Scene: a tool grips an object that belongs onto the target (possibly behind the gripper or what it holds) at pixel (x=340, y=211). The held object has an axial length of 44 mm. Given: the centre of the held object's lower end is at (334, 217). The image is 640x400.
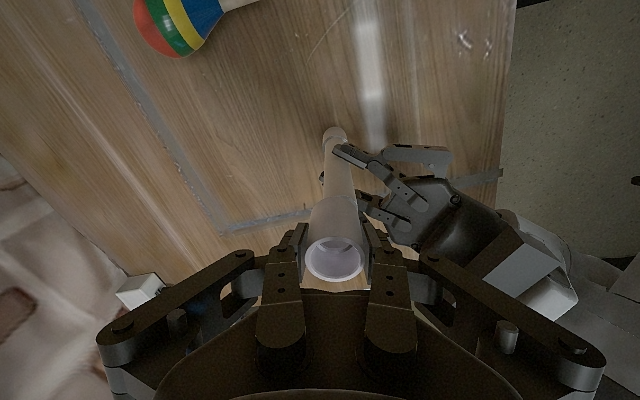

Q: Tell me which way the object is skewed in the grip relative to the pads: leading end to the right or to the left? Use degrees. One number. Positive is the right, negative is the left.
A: -1
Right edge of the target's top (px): (358, 210)
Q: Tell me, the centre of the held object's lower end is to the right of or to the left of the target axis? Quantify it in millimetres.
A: Left, 4.4 mm
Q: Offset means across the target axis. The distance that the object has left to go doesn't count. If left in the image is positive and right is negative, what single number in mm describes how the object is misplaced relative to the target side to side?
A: +4.4 mm
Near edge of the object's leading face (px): (333, 196)
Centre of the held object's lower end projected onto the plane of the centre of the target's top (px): (334, 209)
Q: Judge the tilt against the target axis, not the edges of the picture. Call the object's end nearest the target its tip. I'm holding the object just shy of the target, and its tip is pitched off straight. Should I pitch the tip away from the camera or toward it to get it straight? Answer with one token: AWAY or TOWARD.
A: TOWARD
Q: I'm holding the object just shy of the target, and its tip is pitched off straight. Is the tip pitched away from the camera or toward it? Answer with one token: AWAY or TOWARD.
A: AWAY
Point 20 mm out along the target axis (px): (341, 227)
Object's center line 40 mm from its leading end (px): (334, 256)
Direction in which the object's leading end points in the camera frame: [0.05, -0.49, 0.87]
